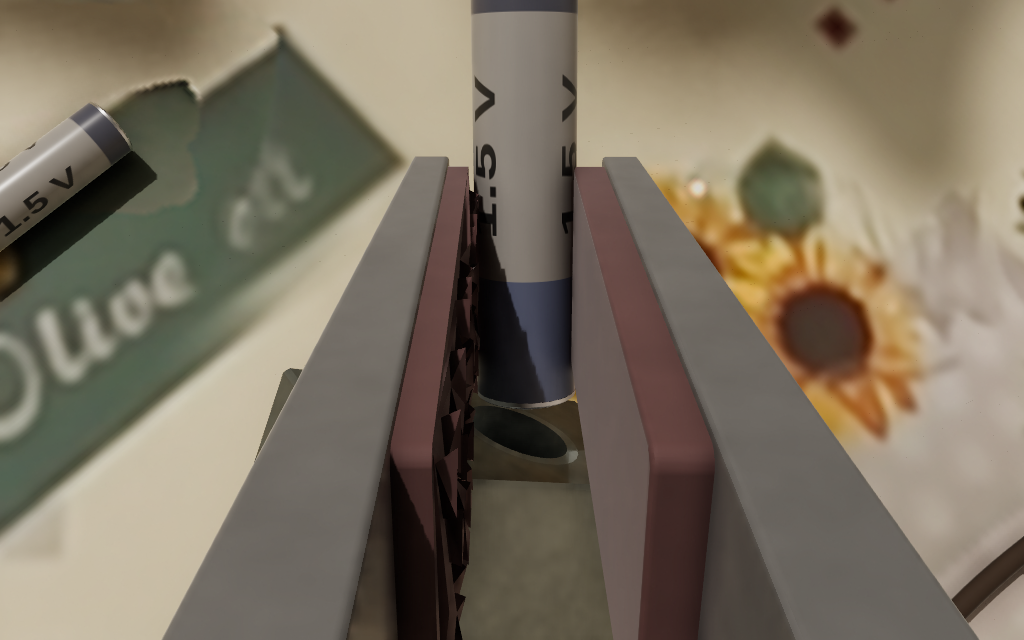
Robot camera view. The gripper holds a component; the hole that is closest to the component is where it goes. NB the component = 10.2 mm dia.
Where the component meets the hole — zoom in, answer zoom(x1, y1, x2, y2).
zoom(350, 70, 810, 530)
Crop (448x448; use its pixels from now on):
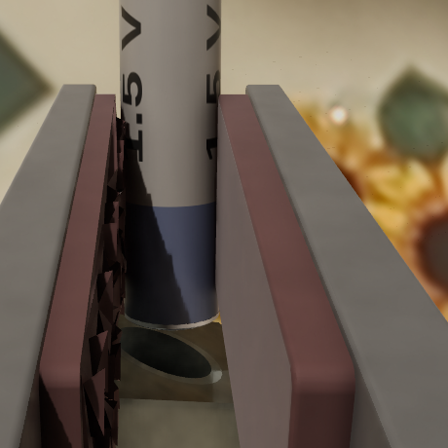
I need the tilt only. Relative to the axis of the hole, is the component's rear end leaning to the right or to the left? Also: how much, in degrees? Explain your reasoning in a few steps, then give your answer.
Leading end at x=171, y=326
30 mm back along its center line: x=170, y=41
If it were straight, that would be at x=276, y=61
The difference has a component of 106.1 px to the left
At about 9.98 px/mm, that's 106.1 / 9.98 = 10.6 mm
Its rear end leans asin(10.6 / 30) = 21° that way, so its leading end points to the right
Answer: left, 21°
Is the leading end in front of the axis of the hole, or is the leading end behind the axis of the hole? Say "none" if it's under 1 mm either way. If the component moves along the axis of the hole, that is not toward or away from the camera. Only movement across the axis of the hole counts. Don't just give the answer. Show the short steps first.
Leading end at x=171, y=326, hole at x=163, y=351
Gap along the axis ≈ 3.2 mm
Pushed straight in, it lands at x=161, y=352
Its miss has a component of 1.2 px toward the viewer
Scale that way ≈ 3.21 px/mm
Offset = 1.2 / 3.21 = 0.4 mm
Answer: none
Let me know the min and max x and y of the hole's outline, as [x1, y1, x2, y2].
[114, 326, 211, 378]
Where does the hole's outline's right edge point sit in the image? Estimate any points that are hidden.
x=211, y=371
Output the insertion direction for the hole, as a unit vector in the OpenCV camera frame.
[-0.35, 0.90, 0.25]
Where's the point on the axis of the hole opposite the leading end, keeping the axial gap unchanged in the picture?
x=173, y=325
